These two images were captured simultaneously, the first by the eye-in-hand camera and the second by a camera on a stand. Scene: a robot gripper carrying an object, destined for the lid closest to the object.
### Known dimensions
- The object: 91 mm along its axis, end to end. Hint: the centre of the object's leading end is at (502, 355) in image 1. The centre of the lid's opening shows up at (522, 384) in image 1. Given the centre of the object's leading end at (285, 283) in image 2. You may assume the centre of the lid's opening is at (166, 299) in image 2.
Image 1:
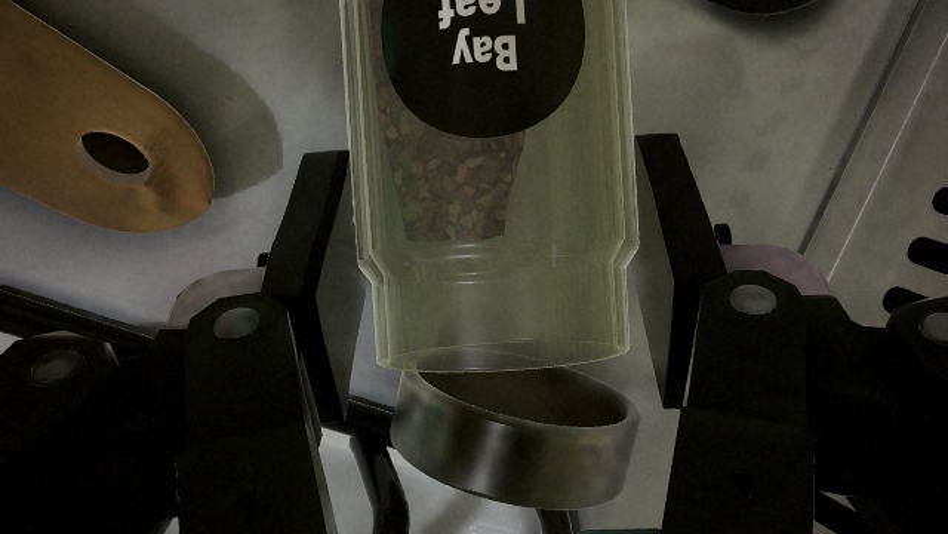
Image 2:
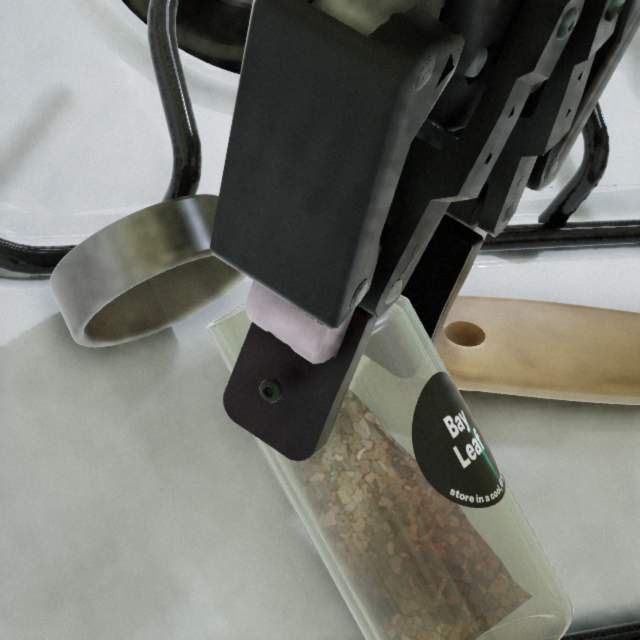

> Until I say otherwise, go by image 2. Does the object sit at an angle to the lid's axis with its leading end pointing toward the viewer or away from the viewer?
Toward
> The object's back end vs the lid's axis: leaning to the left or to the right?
Right
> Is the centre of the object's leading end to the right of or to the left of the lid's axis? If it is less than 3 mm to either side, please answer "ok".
Right
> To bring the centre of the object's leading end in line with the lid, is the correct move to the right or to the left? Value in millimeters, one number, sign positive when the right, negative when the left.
-24.2
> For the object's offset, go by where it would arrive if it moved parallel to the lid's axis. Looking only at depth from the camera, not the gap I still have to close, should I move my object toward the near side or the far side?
Toward the far side.
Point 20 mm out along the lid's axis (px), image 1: (546, 277)
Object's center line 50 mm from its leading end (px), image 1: (482, 22)
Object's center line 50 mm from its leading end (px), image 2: (398, 490)
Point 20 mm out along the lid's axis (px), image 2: (205, 380)
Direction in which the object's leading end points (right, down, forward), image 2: [-0.48, -0.87, -0.07]
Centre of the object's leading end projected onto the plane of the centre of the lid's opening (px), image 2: (261, 237)
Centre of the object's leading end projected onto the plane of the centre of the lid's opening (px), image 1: (487, 425)
